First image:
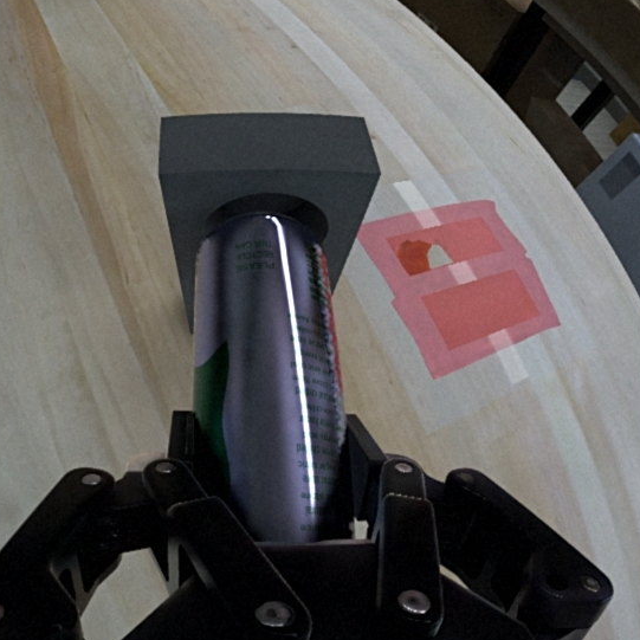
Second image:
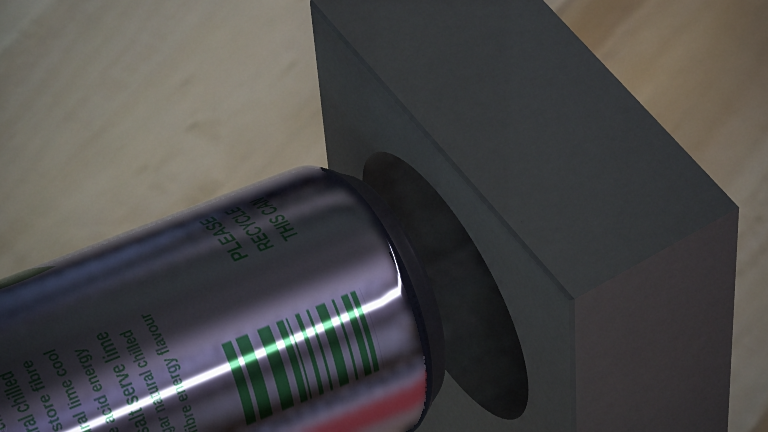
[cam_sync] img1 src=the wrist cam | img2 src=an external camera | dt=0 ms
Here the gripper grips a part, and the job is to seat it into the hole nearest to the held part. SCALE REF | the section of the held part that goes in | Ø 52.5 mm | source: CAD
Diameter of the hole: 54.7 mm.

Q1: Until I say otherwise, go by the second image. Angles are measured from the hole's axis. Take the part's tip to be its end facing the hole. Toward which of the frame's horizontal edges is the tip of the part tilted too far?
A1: Toward the bottom edge

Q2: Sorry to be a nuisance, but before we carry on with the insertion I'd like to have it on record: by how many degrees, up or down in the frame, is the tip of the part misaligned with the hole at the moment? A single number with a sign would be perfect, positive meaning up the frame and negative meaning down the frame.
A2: -6.2°

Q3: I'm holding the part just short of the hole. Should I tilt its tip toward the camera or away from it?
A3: Toward the camera.

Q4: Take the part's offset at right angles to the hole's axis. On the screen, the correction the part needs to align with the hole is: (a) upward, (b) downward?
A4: (b) downward

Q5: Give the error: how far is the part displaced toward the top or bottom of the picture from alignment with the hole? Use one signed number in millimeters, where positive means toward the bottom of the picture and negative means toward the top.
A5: -5 mm
